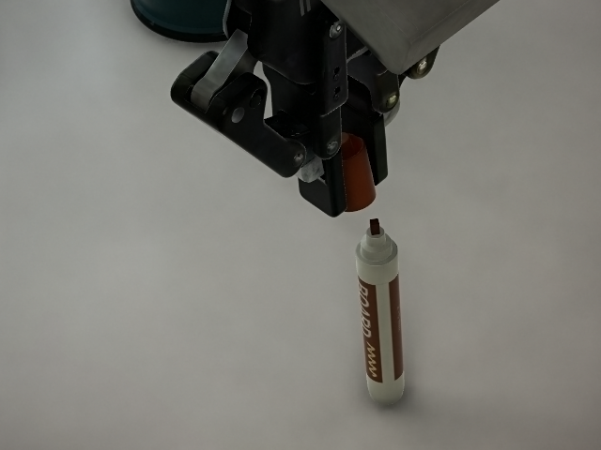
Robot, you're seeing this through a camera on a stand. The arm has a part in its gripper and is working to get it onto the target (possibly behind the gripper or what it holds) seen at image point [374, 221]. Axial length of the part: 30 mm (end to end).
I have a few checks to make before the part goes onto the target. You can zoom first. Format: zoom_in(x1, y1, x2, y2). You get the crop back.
zoom_in(300, 140, 400, 240)
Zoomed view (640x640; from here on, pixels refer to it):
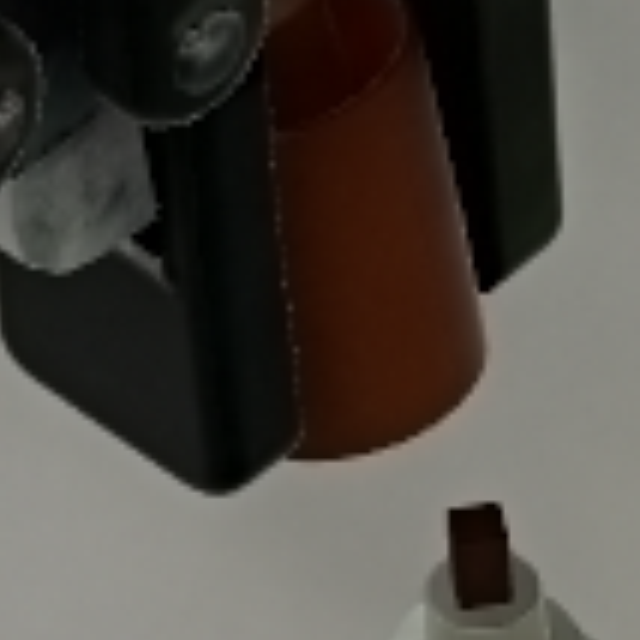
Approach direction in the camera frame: [0.08, 0.69, 0.71]
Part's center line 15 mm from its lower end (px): (298, 187)
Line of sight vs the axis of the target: 44.3°

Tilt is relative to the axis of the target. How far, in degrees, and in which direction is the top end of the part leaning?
8.6° to the left

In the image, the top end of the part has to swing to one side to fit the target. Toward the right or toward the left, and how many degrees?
Toward the right, 8.6°
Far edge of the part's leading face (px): (346, 289)
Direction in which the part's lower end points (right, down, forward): [0.23, 0.77, 0.59]
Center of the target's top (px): (477, 522)
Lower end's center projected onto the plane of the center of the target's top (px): (359, 489)

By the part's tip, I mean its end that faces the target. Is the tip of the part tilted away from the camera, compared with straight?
No
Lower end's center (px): (349, 374)
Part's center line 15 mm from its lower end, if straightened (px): (335, 204)

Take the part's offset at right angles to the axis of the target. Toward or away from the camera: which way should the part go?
Toward the camera

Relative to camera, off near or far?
Far
